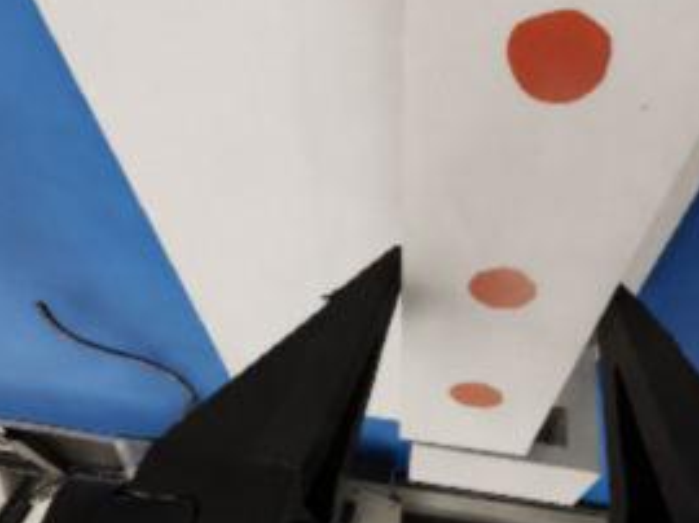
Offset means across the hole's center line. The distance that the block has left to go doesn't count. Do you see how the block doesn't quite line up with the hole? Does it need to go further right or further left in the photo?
It needs to go further right.

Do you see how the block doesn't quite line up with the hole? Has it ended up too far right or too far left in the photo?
It's ended up too far left.

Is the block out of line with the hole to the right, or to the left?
left

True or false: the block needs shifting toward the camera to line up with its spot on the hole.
False
